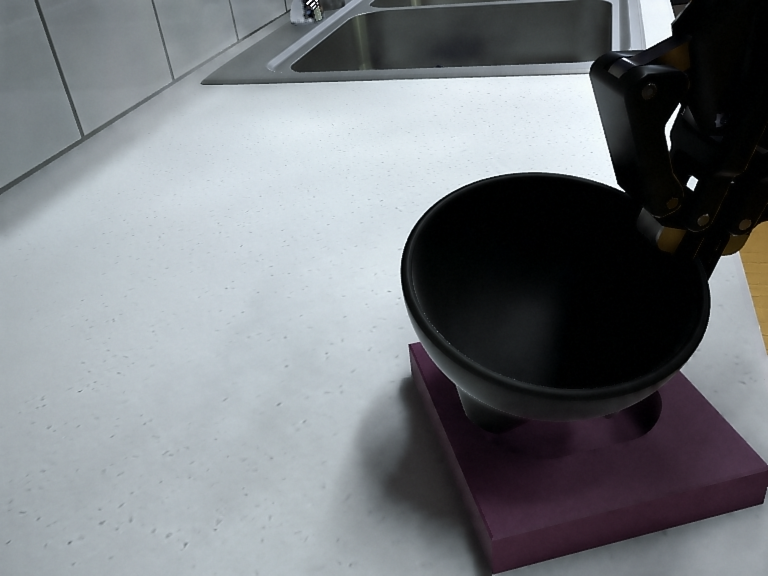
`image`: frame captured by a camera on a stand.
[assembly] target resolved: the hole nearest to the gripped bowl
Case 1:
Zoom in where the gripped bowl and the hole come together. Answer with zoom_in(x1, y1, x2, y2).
zoom_in(388, 170, 768, 550)
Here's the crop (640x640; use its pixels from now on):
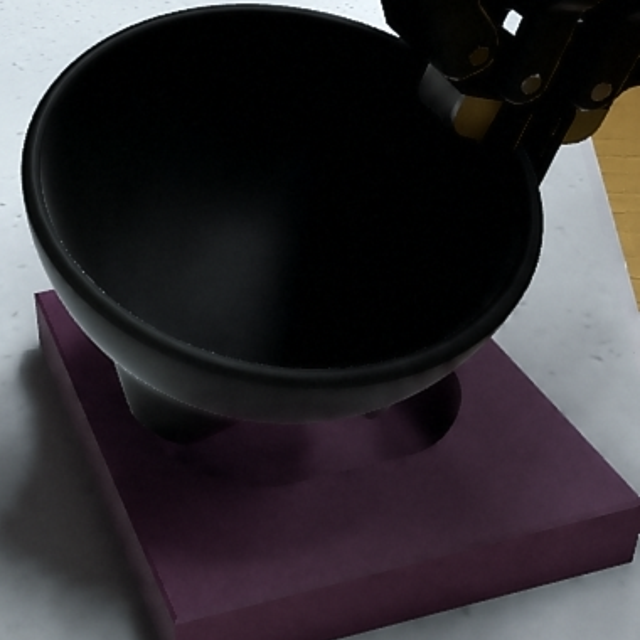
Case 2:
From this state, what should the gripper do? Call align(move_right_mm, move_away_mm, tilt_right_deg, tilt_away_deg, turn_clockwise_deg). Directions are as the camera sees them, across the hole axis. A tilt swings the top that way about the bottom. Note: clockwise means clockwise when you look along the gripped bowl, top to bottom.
align(11.2, -4.7, -8, 16, 0)
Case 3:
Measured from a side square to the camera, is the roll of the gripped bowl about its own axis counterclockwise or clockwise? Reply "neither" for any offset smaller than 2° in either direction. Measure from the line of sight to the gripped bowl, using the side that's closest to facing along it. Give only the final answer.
Counterclockwise
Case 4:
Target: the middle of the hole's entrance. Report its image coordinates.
(281,365)
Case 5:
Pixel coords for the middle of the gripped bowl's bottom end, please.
(240,319)
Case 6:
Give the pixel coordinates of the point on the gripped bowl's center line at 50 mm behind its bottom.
(268,201)
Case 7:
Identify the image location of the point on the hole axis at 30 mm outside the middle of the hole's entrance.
(283,278)
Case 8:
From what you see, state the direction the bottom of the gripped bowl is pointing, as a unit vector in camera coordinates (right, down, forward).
[0.01, 0.66, 0.75]
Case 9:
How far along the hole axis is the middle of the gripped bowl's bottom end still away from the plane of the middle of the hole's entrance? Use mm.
12 mm
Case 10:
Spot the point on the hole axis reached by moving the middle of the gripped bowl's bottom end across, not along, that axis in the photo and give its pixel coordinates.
(282,331)
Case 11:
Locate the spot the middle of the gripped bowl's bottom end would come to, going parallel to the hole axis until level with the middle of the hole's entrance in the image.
(240,353)
